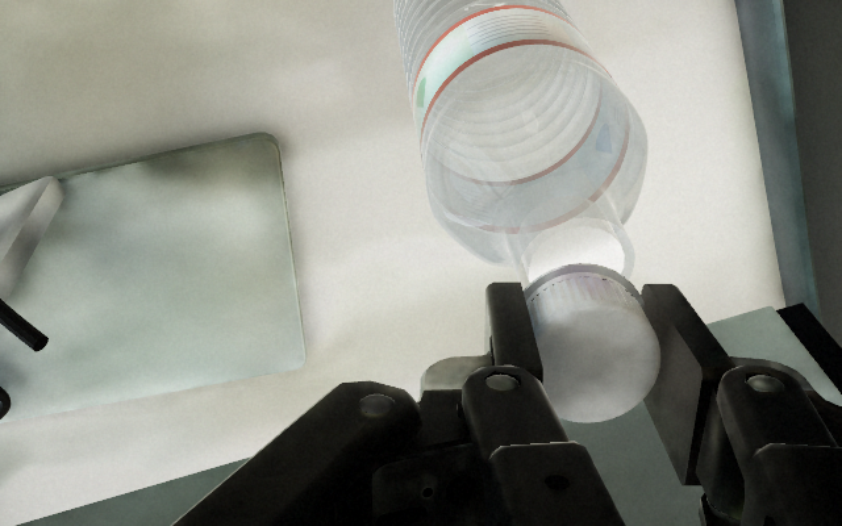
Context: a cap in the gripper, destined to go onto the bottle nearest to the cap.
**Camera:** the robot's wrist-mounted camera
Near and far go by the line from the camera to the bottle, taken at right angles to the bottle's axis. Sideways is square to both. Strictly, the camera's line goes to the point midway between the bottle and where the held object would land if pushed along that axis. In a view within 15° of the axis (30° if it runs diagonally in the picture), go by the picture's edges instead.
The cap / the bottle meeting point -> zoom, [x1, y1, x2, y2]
[430, 100, 750, 420]
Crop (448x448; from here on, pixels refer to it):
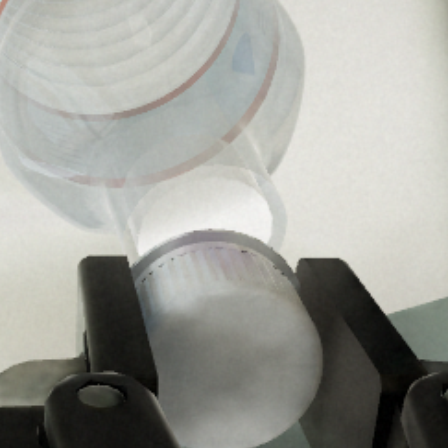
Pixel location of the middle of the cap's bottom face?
[206, 316]
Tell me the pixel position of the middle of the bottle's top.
[205, 235]
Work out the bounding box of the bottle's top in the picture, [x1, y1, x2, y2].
[137, 177, 272, 288]
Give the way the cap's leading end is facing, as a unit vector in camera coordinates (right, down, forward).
[0.00, -0.38, 0.92]
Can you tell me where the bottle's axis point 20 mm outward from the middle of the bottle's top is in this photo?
[237, 313]
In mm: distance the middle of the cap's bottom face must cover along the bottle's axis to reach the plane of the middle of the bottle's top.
25 mm
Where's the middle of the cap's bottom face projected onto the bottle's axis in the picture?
[247, 335]
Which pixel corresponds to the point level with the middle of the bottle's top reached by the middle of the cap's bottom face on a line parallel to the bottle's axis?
[167, 216]
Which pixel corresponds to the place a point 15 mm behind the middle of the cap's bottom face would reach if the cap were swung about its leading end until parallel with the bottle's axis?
[233, 388]
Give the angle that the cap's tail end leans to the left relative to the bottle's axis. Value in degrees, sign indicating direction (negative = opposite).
0
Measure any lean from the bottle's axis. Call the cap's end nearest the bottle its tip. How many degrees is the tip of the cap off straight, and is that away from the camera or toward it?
14°, away from the camera
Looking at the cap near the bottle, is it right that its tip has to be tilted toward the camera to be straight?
Yes
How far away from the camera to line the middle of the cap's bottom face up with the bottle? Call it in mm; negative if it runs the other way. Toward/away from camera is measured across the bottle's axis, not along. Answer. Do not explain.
6
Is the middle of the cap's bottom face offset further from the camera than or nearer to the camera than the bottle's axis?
nearer
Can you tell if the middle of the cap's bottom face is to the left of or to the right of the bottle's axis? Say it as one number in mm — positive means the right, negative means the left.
-4
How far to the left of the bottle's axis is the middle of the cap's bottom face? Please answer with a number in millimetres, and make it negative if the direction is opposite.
4
